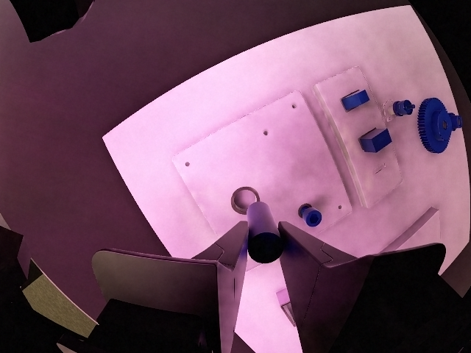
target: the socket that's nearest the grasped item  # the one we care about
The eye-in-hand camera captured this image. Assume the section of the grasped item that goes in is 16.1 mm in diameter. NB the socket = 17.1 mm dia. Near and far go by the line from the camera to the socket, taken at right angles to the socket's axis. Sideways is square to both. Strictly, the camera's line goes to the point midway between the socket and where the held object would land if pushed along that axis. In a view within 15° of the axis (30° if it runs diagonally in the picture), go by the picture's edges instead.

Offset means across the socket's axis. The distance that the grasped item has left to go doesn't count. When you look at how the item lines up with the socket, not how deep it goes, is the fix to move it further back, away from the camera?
No
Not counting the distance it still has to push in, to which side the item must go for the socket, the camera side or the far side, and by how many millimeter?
To the camera side, 5.0 mm.
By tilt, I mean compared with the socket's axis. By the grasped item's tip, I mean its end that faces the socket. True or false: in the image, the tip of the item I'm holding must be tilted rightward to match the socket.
False
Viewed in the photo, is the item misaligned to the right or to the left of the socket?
Right
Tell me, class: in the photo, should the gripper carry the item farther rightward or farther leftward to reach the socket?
It should carry it farther leftward.
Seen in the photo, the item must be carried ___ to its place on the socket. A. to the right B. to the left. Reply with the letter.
B
